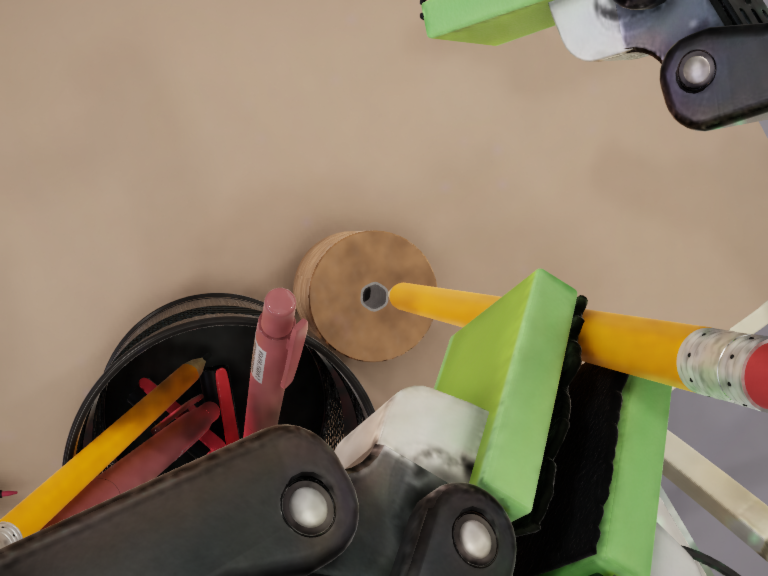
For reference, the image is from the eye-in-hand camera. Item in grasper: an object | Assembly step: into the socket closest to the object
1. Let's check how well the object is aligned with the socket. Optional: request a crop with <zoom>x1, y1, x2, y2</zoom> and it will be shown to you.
<zoom>300, 230, 410, 340</zoom>
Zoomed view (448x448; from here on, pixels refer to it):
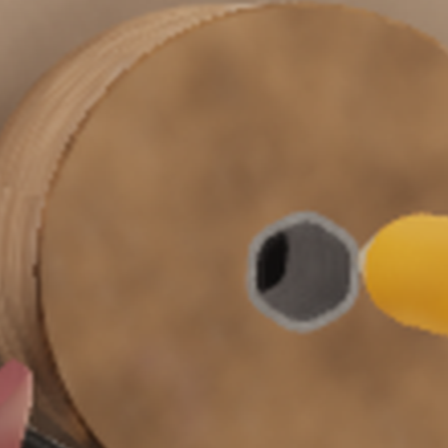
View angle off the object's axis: 12°
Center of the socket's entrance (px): [303, 271]
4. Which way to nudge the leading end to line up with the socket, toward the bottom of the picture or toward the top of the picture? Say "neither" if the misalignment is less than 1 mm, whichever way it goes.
Down
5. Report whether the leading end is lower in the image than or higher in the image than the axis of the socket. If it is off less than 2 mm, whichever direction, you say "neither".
Higher
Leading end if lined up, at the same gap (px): [398, 301]
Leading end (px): [360, 257]
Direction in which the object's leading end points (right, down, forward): [-0.20, -0.04, 0.98]
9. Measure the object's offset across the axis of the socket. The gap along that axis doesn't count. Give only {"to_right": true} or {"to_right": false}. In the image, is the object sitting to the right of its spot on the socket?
{"to_right": false}
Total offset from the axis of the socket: 0.42 cm
